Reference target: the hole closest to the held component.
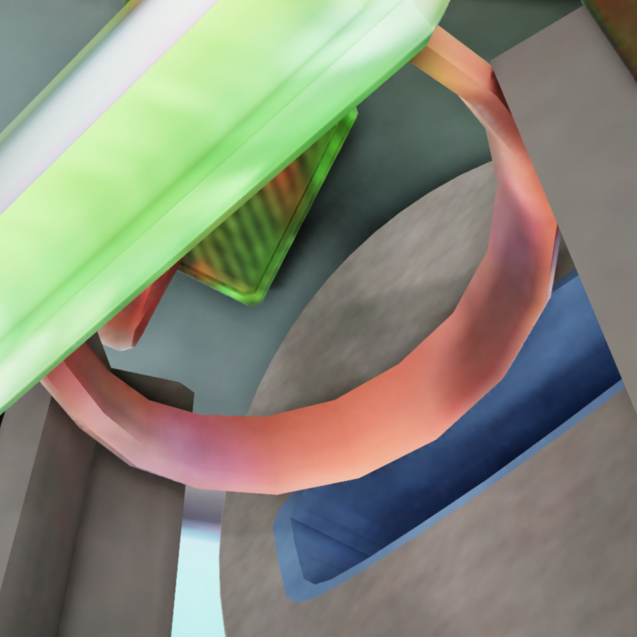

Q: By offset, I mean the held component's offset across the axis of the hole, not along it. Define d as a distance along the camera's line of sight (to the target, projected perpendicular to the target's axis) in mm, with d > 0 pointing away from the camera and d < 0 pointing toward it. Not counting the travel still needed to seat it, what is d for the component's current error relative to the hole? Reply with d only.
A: -0.7

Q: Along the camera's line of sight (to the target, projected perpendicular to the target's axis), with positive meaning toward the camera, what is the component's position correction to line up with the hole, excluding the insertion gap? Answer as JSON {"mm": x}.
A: {"mm": -0.7}

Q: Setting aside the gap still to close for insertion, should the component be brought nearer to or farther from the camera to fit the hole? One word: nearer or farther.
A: farther

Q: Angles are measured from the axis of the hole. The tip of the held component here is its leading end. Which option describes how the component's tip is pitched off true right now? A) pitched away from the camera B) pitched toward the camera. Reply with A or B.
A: B

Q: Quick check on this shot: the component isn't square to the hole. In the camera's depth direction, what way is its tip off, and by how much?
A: Toward the camera, 3°

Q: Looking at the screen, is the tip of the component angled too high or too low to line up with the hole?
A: Too low

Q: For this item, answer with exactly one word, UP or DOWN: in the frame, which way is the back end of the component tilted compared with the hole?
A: UP

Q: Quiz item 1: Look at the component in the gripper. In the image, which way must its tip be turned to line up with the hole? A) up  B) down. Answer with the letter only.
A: A
